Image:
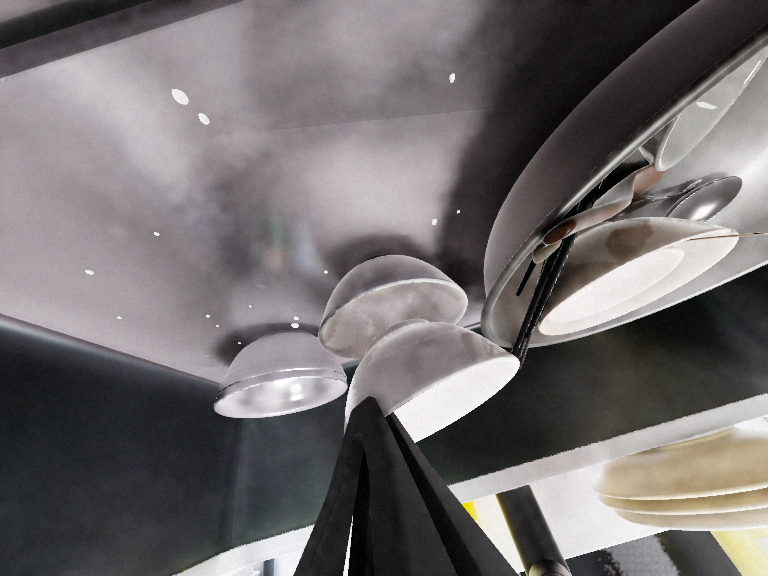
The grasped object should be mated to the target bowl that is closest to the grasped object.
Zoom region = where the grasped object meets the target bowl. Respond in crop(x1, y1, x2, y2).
crop(250, 200, 490, 440)
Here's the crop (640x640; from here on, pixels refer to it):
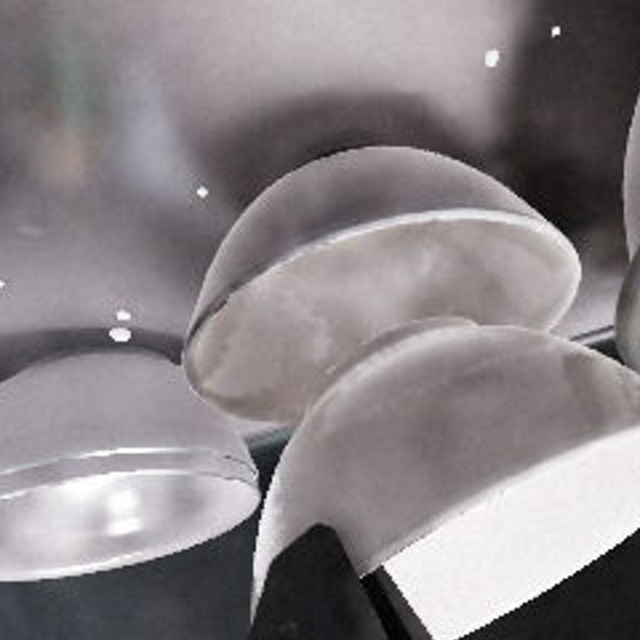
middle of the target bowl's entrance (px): [388, 341]
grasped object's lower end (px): [396, 379]
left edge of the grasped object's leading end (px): [306, 422]
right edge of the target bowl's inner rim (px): [572, 287]
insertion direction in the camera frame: [-0.23, -0.79, 0.57]
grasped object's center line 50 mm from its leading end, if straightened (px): [453, 576]
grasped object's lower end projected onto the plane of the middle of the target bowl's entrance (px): [385, 341]

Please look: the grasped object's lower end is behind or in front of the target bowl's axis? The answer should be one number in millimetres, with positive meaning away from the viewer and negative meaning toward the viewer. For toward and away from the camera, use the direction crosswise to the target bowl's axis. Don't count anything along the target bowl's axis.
0

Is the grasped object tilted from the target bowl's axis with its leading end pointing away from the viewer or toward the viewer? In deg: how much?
away, 4.7°

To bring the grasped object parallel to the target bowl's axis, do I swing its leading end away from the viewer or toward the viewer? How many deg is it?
toward, 4.7°

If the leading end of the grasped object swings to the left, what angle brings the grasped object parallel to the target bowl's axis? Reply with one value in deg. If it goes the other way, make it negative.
-10.5
